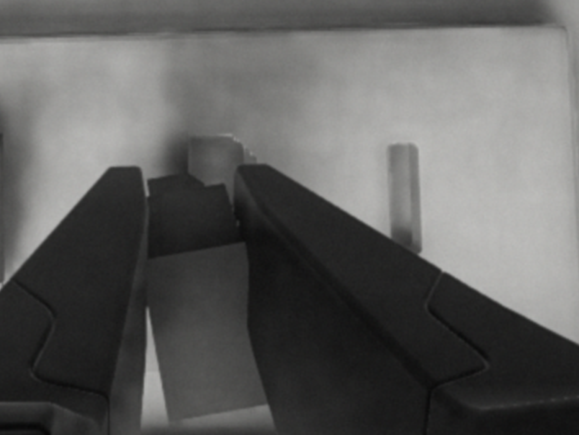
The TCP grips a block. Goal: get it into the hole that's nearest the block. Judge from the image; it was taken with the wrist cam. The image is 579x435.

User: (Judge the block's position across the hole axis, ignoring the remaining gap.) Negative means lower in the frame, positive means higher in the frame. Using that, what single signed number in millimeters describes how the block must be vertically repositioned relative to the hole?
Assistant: +3.7 mm
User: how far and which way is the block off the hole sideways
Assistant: 6.0 mm left
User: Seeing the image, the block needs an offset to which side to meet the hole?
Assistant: The right
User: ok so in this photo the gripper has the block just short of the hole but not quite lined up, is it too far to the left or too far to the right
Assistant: too far to the left
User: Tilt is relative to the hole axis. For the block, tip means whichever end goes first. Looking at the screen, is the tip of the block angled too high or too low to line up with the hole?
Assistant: Too high
